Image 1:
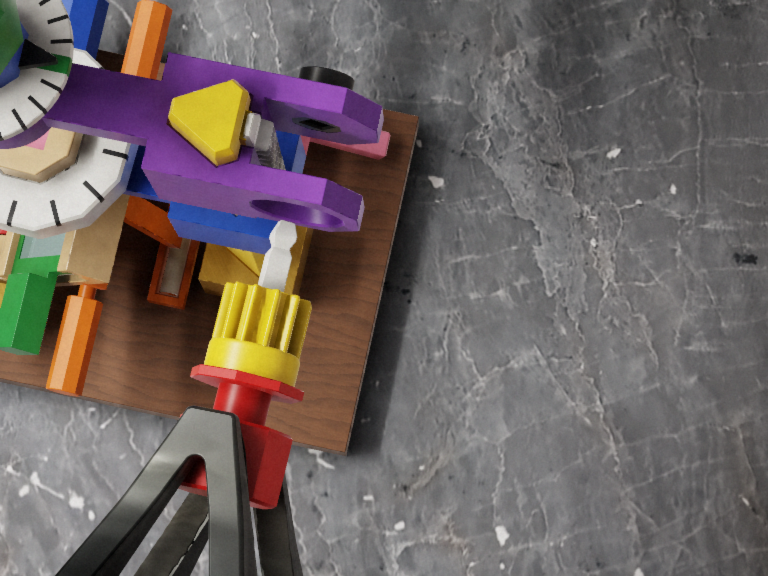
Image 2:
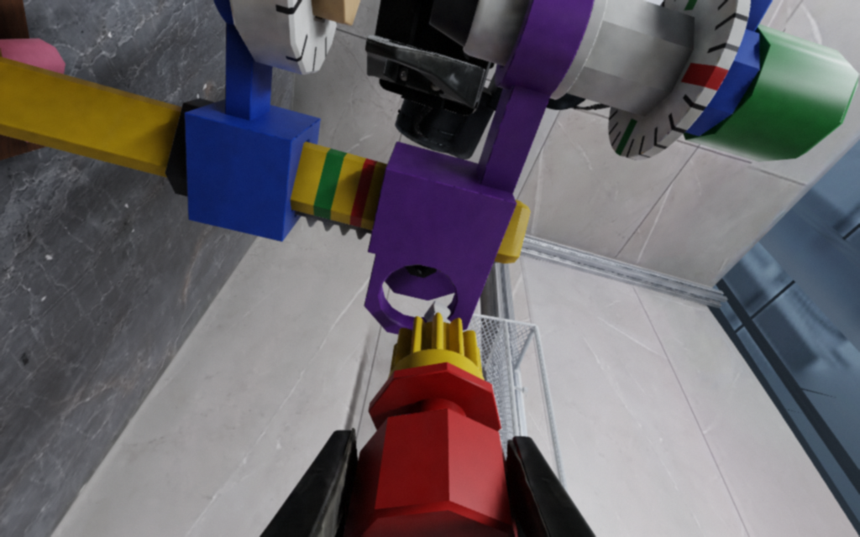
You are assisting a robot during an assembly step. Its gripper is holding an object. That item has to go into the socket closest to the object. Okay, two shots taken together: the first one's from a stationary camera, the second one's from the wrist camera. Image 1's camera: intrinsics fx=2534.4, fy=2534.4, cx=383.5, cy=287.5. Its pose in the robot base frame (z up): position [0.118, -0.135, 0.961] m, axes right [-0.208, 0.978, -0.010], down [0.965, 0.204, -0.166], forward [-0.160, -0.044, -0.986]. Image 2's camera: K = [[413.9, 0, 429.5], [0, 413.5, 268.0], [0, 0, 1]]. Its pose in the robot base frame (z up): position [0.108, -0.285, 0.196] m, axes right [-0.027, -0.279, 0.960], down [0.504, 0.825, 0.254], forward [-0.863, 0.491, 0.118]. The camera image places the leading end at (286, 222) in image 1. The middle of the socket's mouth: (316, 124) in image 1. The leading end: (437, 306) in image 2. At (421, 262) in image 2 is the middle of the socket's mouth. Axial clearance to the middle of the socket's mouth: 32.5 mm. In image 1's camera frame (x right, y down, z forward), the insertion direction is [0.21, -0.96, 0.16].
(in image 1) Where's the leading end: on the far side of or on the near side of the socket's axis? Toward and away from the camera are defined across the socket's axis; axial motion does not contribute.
Near side
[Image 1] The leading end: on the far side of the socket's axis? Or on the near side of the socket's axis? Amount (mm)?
6.9 mm to the near side
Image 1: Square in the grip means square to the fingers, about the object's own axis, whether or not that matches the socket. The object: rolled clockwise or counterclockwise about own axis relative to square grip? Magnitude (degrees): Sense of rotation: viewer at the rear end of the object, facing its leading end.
31° clockwise
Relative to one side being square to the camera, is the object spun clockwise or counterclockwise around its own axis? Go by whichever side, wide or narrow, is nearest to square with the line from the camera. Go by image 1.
Clockwise
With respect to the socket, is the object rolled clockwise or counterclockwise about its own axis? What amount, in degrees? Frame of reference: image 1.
15° counterclockwise
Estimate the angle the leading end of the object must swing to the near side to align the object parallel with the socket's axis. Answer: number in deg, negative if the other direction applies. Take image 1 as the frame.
0
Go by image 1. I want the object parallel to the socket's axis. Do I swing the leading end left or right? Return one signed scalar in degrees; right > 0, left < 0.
-1
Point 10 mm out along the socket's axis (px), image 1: (309, 156)
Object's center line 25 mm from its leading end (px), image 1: (267, 303)
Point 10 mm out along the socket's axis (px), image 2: (420, 273)
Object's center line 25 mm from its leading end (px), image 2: (436, 352)
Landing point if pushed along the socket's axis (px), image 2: (438, 263)
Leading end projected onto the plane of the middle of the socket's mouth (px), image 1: (310, 118)
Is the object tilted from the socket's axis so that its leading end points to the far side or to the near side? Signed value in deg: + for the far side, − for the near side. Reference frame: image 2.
1
